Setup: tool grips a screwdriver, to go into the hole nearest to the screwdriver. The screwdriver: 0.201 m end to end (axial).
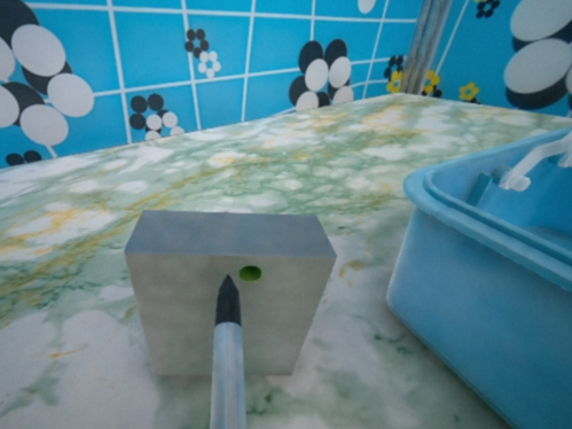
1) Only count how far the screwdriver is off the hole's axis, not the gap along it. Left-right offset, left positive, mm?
6.3 mm

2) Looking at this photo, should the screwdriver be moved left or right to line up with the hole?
It should be moved right.

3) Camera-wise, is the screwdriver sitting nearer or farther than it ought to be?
nearer

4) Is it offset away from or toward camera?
Toward

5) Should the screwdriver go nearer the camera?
No
